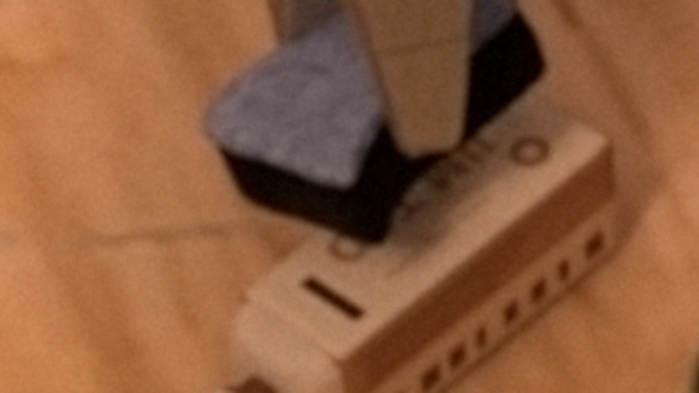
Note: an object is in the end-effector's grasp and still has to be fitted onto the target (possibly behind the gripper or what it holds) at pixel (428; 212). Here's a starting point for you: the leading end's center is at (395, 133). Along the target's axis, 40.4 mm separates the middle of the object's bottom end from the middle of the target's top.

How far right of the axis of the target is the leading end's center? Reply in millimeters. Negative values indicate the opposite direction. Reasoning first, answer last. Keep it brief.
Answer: Leading end at (395, 133), target at (428, 212)
Gap along the axis ≈ 40.4 mm
Pushed straight on, it lands at (402, 207)
Its miss has a component of 24.9 px left
Scale that way ≈ 2.62 px/mm
Offset = 24.9 / 2.62 = 9.5 mm
=> -9.5

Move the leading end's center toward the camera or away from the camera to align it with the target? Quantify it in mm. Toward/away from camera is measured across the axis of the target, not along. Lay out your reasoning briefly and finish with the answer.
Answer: Leading end at (395, 133), target at (428, 212)
Gap along the axis ≈ 40.4 mm
Pushed straight on, it lands at (402, 207)
Its miss has a component of 7.0 px away from the camera
Scale that way ≈ 1.87 px/mm
Offset = 7.0 / 1.87 = 3.7 mm
=> Toward, 3.7 mm

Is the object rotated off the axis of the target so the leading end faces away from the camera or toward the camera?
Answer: Toward

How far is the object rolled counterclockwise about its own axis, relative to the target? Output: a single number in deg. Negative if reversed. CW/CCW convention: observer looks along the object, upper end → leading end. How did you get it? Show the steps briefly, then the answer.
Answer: Across its leading end, its midline runs from (302, 229) to (486, 38)
Matched to the target, that would run from (301, 229) to (487, 38)
So it's rolled about 1° counterclockwise
=> 1

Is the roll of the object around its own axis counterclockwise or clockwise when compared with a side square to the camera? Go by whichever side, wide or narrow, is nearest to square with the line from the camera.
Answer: Counterclockwise

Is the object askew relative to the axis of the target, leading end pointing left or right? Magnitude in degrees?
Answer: Right, 16 degrees
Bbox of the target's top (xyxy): [244, 77, 608, 352]
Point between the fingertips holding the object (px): (365, 111)
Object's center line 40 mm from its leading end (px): (357, 60)
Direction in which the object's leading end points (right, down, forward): [0.31, 0.67, 0.68]
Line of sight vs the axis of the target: 44 degrees
